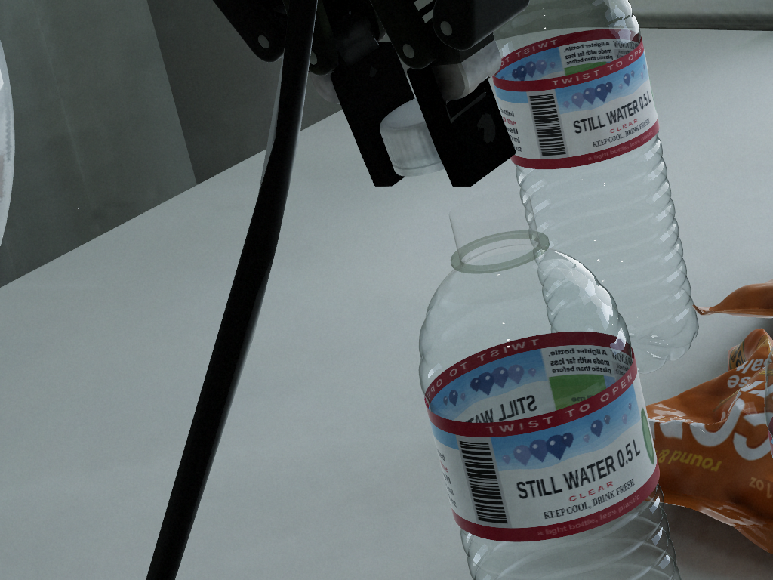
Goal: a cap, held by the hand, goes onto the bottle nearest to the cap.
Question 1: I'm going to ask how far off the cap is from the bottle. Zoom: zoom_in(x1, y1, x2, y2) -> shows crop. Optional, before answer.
zoom_in(320, 60, 600, 340)
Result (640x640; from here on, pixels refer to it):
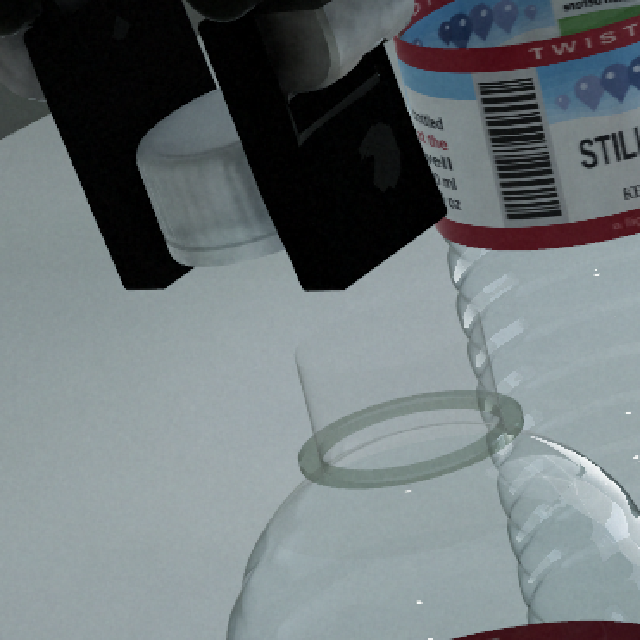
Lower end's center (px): [274, 214]
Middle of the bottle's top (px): [409, 432]
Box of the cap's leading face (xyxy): [170, 162, 378, 267]
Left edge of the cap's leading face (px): [169, 252]
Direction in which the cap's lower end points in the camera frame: [0.35, 0.87, 0.36]
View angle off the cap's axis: 71°
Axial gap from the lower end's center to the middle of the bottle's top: 0.0343 m
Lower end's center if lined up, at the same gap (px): [352, 184]
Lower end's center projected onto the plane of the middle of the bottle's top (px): [332, 463]
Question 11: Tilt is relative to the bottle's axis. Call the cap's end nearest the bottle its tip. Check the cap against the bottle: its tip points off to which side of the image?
Right
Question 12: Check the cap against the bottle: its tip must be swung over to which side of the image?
Left
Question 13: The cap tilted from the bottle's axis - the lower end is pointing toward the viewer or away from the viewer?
Away
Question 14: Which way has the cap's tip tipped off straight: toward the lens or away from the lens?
Away from the lens, by 2°.
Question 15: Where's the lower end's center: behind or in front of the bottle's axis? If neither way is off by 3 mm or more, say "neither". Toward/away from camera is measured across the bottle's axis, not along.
In front
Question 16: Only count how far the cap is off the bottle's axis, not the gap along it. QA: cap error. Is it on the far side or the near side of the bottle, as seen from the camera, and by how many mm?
Near side, 4.8 mm
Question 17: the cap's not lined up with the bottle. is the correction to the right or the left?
to the right
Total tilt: 7°
